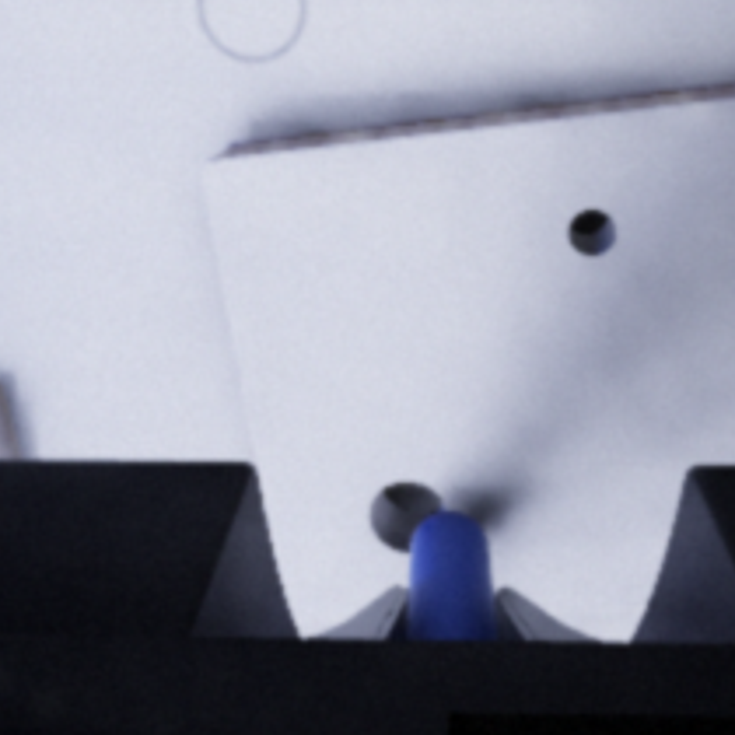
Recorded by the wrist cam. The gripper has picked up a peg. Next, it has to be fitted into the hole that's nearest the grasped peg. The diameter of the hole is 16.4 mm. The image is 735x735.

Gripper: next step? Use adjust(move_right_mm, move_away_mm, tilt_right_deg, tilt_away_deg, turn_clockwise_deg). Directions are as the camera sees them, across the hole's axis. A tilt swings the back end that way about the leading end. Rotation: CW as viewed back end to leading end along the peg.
adjust(-9.2, -0.4, -3, 10, 0)
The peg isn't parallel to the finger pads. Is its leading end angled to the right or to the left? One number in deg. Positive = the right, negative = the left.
0
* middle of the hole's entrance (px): [409, 518]
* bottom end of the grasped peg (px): [449, 547]
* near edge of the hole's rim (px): [414, 483]
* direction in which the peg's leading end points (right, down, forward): [0.02, -0.05, 1.00]
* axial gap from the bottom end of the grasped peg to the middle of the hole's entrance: 6 mm
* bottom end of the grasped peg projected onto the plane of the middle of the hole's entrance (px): [451, 527]
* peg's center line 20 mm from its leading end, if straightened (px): [441, 620]
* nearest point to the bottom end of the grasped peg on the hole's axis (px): [405, 537]
